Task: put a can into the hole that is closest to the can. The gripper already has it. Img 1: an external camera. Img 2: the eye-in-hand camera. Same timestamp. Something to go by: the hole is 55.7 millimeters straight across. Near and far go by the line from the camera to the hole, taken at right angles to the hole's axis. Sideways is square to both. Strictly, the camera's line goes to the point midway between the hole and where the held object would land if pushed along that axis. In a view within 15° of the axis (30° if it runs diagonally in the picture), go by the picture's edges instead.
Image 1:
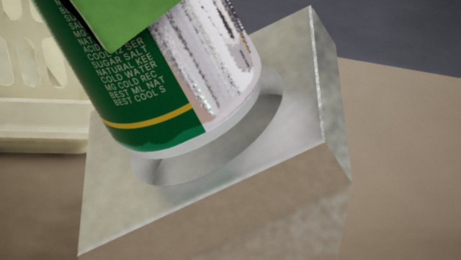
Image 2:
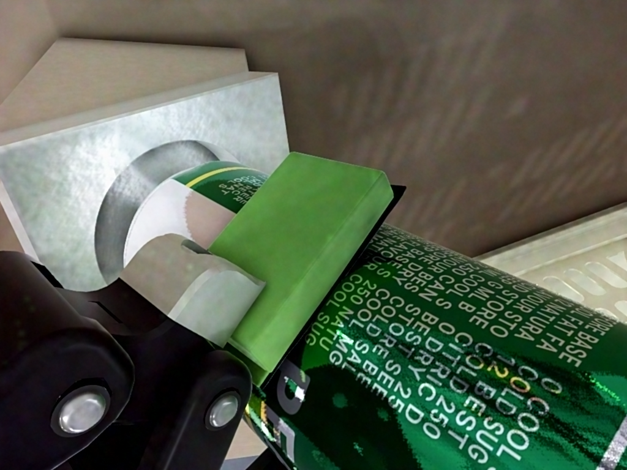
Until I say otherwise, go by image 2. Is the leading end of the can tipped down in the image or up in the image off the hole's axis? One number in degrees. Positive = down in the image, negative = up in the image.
-5
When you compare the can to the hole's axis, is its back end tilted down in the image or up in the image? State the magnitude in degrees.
5° down
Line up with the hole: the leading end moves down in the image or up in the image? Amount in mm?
1 mm up
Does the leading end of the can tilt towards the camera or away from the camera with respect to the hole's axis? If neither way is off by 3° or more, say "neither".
neither
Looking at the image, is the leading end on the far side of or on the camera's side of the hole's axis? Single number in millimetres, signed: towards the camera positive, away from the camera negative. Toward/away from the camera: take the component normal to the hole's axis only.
-4
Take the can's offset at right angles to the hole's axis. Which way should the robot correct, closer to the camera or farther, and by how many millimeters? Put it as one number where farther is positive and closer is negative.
-4 mm
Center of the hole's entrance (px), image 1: (205, 123)
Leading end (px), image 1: (194, 112)
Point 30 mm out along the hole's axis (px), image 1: (157, 53)
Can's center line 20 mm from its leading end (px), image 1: (166, 62)
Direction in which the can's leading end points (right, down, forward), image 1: [0.43, 0.77, 0.47]
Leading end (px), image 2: (202, 239)
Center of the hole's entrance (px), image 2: (187, 230)
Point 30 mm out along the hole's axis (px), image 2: (246, 259)
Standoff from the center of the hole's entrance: 4 mm
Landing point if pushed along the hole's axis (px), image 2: (195, 236)
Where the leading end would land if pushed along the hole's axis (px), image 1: (200, 120)
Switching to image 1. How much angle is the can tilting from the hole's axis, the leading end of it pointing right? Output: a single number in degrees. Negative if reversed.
-4
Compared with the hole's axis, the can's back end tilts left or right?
Right
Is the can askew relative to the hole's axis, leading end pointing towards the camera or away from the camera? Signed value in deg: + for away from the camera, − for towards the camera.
-2
